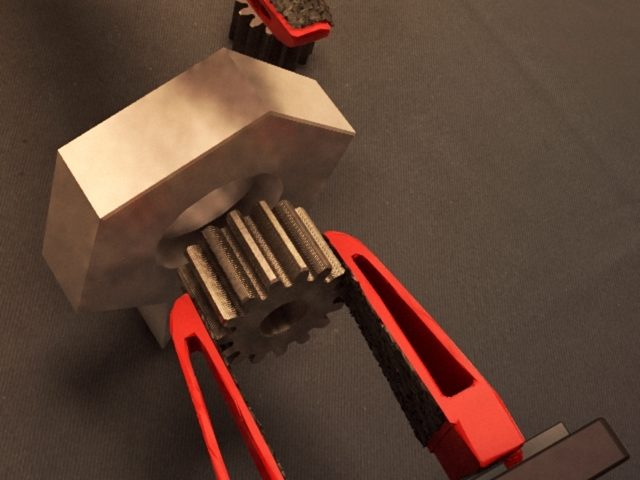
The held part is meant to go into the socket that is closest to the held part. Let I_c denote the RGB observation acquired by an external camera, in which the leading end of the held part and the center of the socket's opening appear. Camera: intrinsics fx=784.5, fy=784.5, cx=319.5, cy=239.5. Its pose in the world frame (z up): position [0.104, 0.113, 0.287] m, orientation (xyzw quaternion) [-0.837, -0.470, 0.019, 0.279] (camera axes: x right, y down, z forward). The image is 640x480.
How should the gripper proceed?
Tilt the held part's rear end 2.8° right and 12.8° farther from the camera, pivoting on its leading end. Move the held part 0.0012 m left and 0.0034 m farther from the camera. Then guide it straight in.
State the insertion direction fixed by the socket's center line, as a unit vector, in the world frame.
[-1.00, 0.00, 0.00]
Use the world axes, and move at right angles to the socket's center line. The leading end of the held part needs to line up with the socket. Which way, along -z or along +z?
-z
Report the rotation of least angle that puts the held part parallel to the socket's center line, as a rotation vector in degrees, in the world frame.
[0, 11, 8]
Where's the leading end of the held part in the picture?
(244, 250)
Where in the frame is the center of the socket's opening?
(220, 222)
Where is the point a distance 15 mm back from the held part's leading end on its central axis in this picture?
(267, 289)
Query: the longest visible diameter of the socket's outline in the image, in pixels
148
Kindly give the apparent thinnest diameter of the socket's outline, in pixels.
56
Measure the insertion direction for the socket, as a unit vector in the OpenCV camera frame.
[-0.56, -0.78, 0.29]
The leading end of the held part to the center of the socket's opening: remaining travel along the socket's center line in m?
0.0127 m
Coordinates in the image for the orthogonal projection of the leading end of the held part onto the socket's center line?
(243, 256)
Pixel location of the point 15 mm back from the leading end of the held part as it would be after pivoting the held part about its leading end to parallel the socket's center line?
(272, 292)
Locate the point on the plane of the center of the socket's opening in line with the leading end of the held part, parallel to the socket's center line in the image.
(221, 216)
